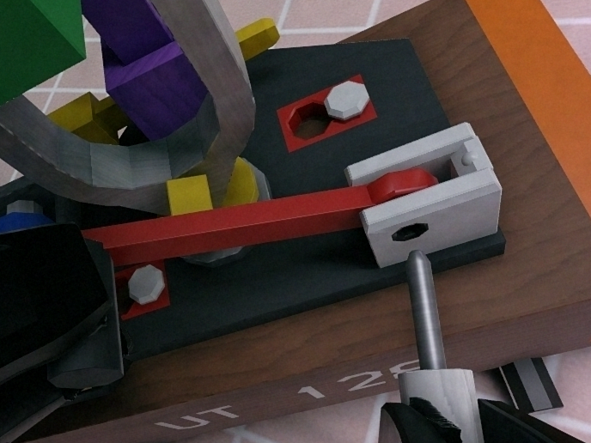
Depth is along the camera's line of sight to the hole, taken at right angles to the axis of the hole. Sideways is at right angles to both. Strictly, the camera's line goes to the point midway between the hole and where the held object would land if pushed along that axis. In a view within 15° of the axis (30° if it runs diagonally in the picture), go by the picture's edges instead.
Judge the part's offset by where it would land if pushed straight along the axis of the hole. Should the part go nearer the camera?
No
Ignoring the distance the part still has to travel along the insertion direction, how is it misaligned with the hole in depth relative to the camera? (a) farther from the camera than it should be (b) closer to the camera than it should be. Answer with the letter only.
b
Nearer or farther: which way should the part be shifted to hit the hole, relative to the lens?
Farther
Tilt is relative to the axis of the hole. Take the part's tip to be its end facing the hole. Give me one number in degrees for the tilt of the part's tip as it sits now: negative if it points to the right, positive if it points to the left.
-11°
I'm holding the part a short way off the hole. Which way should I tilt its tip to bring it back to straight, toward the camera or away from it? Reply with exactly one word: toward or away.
away
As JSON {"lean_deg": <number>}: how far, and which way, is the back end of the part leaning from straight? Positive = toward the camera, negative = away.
{"lean_deg": -6}
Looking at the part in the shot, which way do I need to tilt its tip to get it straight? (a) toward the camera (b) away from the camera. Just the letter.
b
